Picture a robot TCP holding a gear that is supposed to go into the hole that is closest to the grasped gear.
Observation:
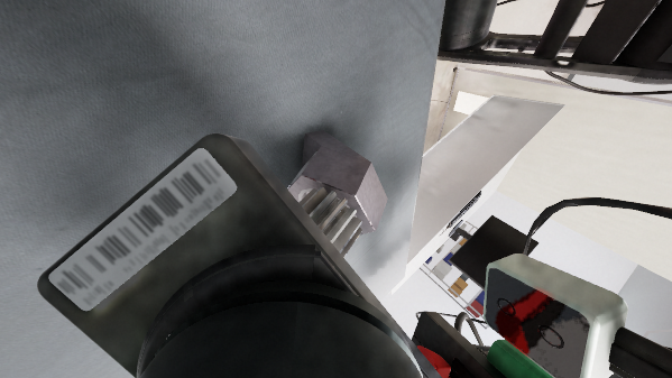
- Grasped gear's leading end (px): (334, 212)
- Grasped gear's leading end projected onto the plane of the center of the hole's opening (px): (338, 203)

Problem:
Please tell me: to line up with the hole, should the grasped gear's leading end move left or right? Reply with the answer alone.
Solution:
Left

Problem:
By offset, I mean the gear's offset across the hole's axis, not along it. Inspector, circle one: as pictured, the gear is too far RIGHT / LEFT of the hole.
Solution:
Right
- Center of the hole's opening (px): (326, 211)
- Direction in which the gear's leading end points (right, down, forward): [0.60, -0.57, 0.56]
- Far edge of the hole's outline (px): (321, 221)
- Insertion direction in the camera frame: [0.45, -0.71, 0.54]
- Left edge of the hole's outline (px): (301, 197)

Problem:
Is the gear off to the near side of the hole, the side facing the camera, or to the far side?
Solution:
near

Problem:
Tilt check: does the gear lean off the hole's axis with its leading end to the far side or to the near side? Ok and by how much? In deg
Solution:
4 degrees to the far side

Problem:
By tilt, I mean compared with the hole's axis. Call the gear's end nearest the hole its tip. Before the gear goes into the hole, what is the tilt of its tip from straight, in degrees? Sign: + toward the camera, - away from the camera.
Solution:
-4°
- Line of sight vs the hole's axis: 64 degrees
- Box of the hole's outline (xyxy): [301, 191, 353, 228]

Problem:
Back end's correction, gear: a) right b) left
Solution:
a

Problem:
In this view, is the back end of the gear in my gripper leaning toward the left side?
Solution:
Yes
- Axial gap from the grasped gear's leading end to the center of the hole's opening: 7.9 mm
